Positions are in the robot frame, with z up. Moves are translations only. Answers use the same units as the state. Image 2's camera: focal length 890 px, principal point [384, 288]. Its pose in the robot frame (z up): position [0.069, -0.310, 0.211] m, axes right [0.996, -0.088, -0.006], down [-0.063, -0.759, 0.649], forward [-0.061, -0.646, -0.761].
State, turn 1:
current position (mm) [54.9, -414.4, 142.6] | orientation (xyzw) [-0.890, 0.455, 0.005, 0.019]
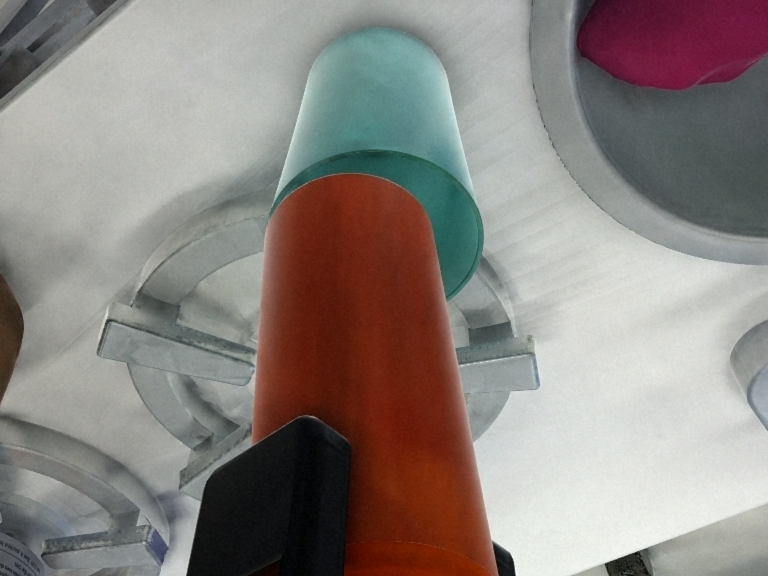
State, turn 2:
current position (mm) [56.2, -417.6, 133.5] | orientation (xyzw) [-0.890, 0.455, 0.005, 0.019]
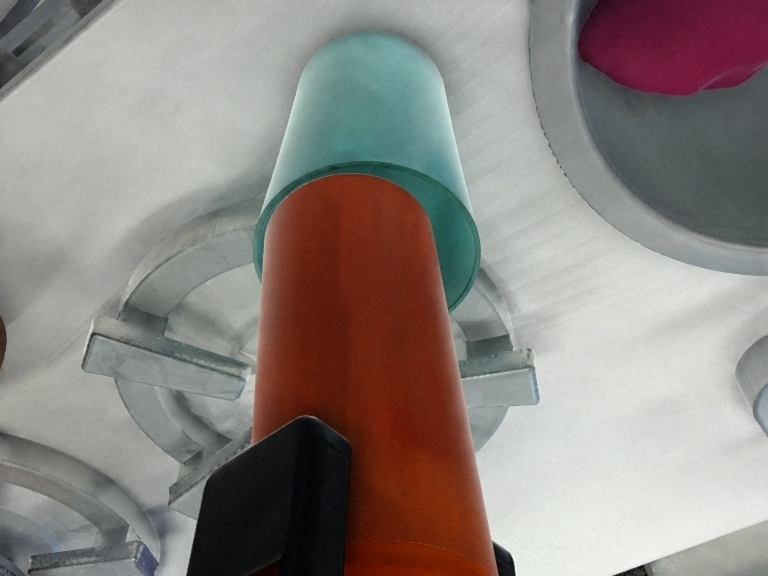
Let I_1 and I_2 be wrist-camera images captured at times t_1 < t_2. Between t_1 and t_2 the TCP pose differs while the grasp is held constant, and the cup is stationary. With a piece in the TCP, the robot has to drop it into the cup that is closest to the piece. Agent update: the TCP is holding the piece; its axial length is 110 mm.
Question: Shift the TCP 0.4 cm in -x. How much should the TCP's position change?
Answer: [-4.0, 0.0, 0.0]
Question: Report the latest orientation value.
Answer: [-0.890, 0.455, 0.005, 0.019]
